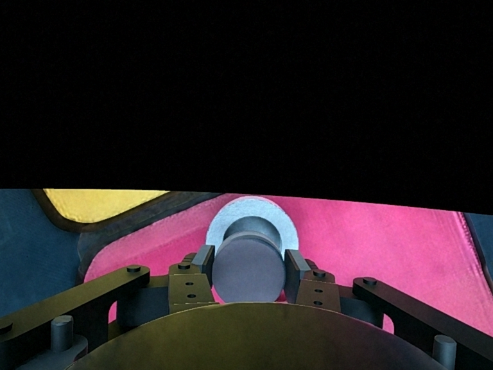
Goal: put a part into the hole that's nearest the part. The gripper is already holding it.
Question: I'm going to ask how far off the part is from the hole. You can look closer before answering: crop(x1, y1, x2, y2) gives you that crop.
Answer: crop(180, 200, 310, 330)
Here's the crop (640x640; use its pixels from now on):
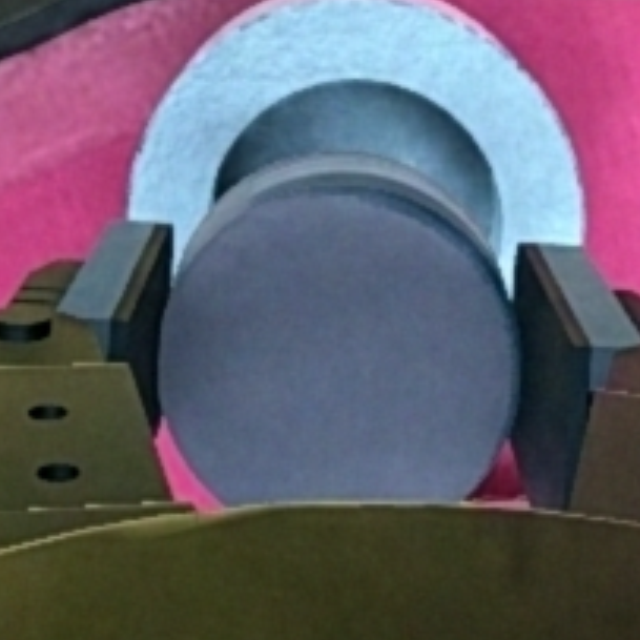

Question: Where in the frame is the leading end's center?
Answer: (338, 315)

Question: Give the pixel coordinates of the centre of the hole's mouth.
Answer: (354, 226)

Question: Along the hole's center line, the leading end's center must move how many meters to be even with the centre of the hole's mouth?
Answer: Hard to tell when looking along the axis: probably 0.025 to 0.047 m. A look from the side would settle it.

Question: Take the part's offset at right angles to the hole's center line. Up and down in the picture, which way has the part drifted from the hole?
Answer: Down

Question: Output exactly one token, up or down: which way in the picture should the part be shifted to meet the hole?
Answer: up

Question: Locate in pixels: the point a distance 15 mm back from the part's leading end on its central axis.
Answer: (339, 357)

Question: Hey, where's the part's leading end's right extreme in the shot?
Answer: (506, 315)

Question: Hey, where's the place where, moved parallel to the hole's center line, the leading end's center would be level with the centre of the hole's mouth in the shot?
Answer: (338, 248)

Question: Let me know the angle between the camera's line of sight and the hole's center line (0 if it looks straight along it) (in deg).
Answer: 14

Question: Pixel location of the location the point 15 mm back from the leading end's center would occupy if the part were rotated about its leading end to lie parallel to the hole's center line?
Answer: (338, 356)

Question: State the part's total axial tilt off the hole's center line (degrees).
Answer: 0
